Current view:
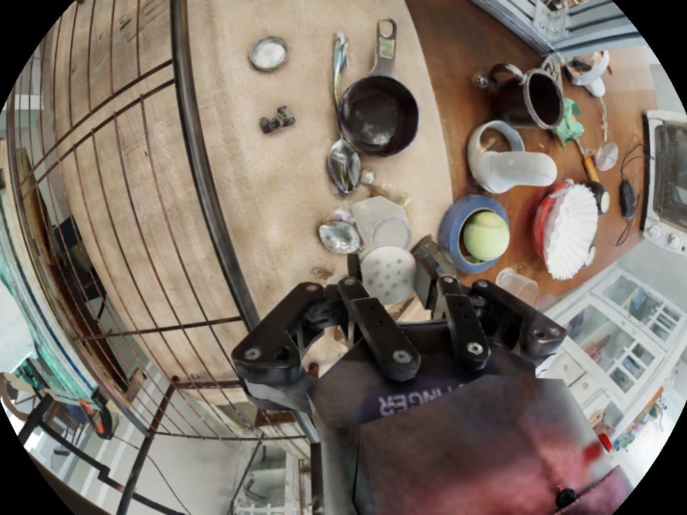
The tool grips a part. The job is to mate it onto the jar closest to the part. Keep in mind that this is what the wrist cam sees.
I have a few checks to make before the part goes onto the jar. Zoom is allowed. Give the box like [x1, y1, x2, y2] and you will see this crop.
[280, 160, 450, 330]
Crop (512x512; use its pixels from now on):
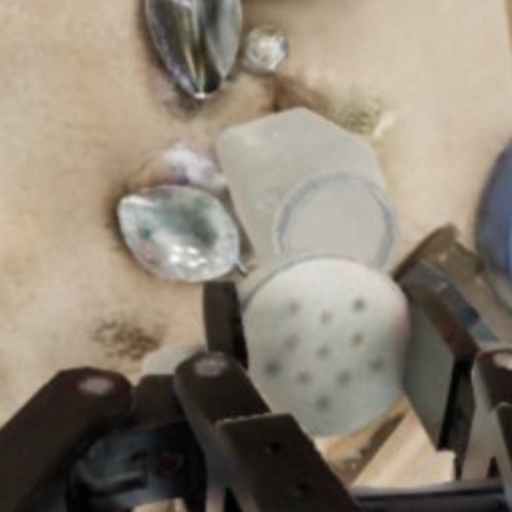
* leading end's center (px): (310,333)
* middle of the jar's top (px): (343,239)
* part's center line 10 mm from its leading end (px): (319,343)
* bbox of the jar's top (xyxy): [283, 178, 400, 297]
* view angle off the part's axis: 16.3°
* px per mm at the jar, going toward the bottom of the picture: 3.4
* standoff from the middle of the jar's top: 46 mm
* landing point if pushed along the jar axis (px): (273,266)
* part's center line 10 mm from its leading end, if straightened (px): (321,352)
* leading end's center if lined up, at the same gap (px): (396,299)
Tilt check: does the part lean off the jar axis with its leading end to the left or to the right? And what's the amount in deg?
3.0° right
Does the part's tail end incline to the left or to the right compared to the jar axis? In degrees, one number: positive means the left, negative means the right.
3.0
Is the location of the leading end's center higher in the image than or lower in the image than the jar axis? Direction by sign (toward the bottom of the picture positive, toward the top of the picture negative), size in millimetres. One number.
8
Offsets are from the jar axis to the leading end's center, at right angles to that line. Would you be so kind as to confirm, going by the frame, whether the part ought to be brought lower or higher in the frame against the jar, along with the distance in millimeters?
Higher, 8 mm
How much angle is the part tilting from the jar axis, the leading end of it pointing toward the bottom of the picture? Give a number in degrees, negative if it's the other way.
12.2
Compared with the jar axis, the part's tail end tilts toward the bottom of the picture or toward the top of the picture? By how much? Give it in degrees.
12.2° up
